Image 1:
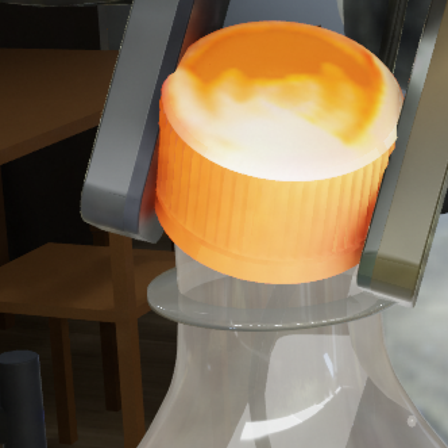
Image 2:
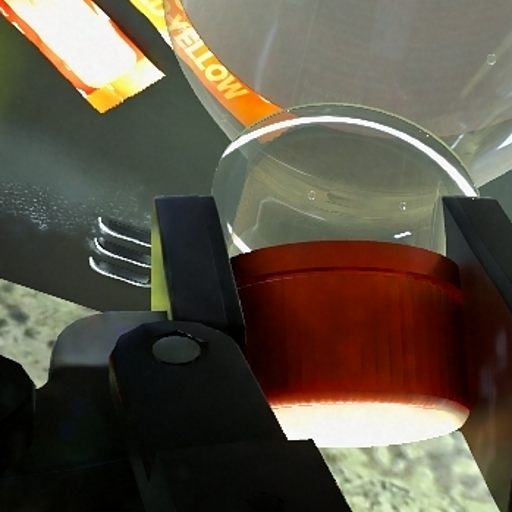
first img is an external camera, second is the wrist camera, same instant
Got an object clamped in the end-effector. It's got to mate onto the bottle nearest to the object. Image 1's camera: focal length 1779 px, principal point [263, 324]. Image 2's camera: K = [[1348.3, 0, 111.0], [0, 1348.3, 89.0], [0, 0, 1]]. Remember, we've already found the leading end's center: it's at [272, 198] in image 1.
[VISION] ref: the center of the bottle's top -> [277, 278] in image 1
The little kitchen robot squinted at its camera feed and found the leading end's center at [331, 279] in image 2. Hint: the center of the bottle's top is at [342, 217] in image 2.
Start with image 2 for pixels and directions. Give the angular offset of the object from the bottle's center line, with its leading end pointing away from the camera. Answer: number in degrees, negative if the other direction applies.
-28

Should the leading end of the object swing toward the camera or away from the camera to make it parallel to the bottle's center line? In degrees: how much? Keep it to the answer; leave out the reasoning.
28 degrees away

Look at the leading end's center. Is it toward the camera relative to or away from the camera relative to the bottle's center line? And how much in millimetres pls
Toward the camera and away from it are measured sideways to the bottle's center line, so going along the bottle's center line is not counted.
0.4 mm away
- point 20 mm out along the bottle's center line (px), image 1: [270, 120]
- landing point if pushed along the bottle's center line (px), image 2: [341, 219]
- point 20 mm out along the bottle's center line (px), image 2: [321, 338]

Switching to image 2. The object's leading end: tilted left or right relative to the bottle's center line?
left
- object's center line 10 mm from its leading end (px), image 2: [335, 365]
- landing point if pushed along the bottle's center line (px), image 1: [276, 279]
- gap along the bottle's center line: 10.4 mm
